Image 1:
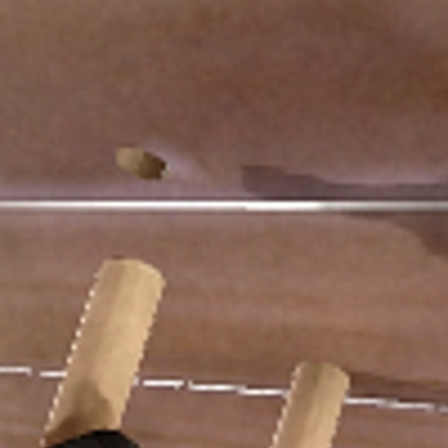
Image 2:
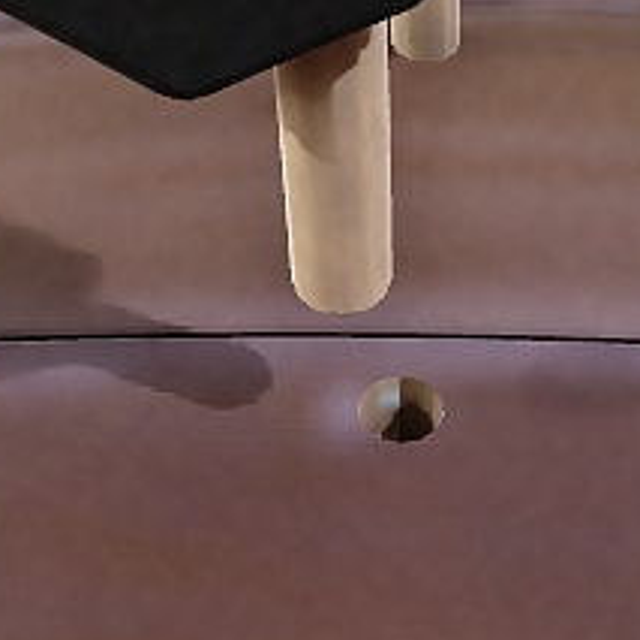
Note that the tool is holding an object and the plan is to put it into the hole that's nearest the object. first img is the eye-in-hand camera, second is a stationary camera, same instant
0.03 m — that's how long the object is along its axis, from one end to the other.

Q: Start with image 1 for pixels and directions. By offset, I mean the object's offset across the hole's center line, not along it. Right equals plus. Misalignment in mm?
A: 2.5 mm
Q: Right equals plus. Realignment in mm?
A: -2.5 mm
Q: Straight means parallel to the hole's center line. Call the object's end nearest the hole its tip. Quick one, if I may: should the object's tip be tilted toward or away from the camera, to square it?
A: Away
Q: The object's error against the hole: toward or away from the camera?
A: Toward
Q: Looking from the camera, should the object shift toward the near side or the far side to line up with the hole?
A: Far side
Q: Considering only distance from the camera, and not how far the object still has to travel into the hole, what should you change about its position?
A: Move it farther from the camera
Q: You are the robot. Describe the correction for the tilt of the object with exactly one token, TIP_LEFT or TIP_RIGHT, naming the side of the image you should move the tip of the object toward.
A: TIP_RIGHT
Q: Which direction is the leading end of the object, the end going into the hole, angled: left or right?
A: left
